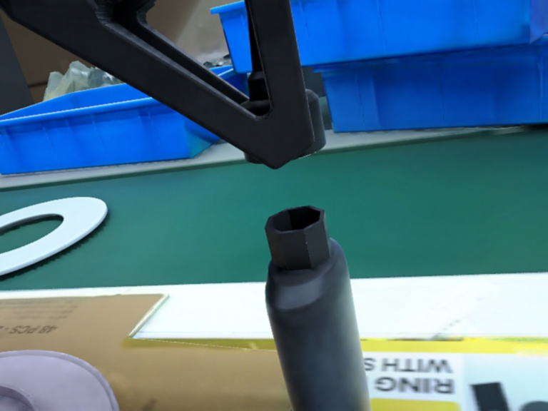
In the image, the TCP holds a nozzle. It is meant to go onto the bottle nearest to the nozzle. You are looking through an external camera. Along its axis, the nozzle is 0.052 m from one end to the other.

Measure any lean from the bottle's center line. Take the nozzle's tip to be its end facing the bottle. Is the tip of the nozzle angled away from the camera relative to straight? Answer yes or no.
no
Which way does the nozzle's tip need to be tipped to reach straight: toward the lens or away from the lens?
Away from the lens, by 2°.
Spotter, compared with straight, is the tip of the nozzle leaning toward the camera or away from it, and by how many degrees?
Toward the camera, 2°
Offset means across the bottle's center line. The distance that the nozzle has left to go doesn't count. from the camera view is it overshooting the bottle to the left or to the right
to the right
